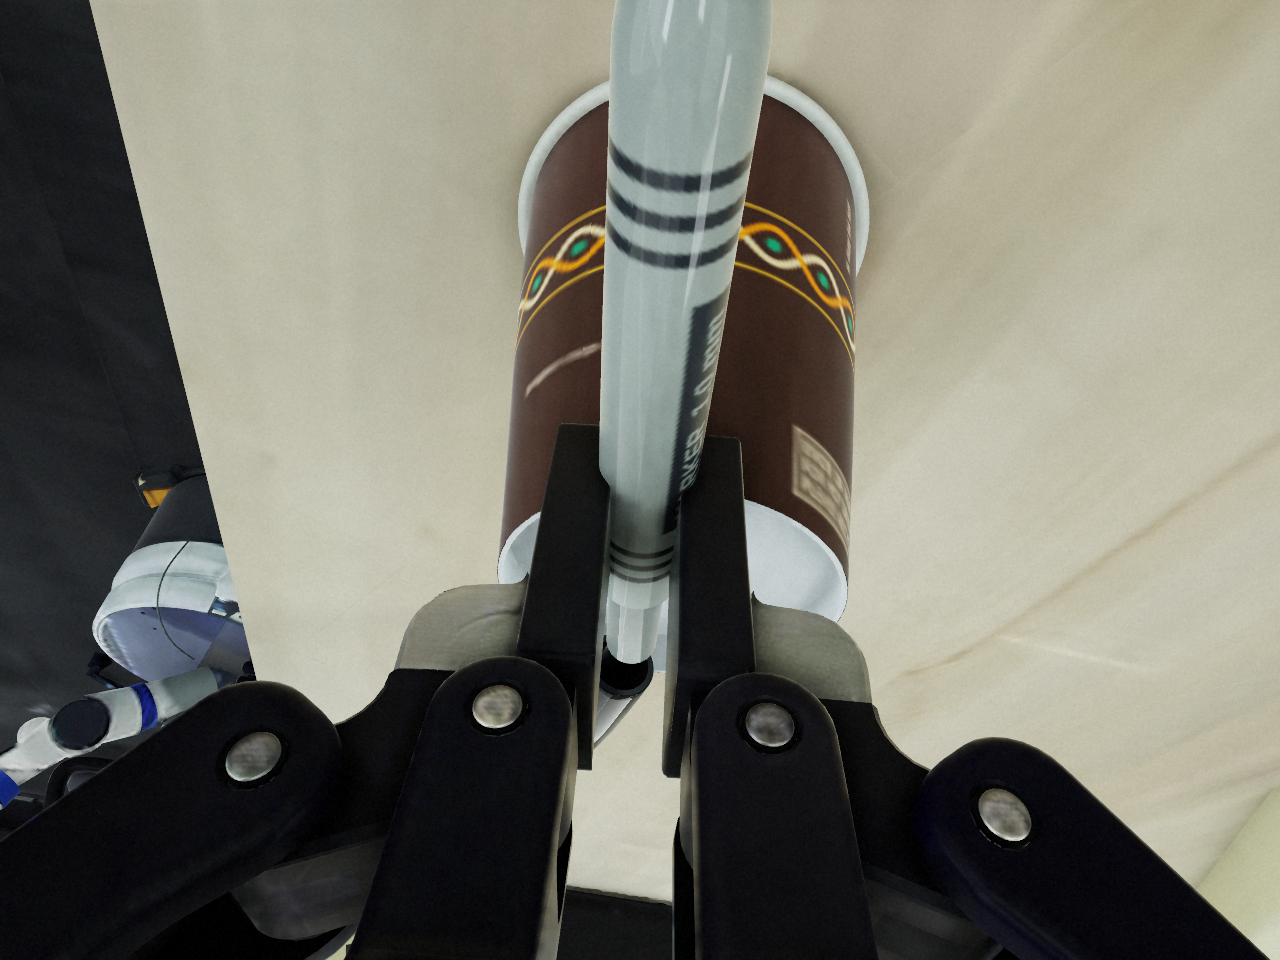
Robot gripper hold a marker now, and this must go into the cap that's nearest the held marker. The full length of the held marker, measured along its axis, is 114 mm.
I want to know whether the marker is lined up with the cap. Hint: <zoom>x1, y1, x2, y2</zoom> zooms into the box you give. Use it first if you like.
<zoom>550, 540, 750, 740</zoom>
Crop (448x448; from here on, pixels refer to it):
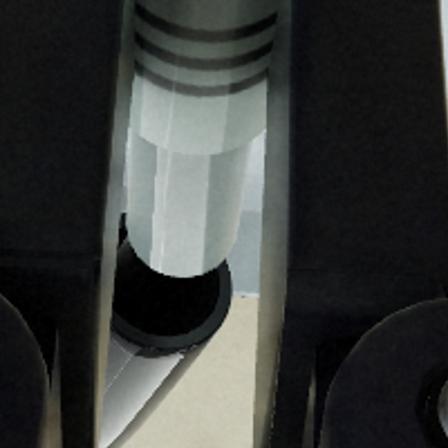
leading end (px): [182, 223]
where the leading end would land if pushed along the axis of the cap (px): [159, 257]
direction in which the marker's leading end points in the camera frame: [-0.05, 0.56, 0.83]
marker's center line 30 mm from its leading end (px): [199, 47]
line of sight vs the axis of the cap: 30 deg

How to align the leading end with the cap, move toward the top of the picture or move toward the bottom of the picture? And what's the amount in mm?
down, 1.6 mm

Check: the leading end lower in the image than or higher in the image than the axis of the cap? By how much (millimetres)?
higher, 1.6 mm
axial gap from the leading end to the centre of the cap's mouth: 6.5 mm
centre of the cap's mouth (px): [160, 276]

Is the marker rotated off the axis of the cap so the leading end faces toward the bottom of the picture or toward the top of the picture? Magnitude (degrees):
up, 4 deg

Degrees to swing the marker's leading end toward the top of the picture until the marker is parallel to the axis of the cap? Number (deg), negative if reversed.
-4

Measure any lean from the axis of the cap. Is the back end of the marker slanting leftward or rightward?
It slants leftward.

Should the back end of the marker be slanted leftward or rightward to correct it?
It should be slanted rightward.
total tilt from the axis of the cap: 16 deg
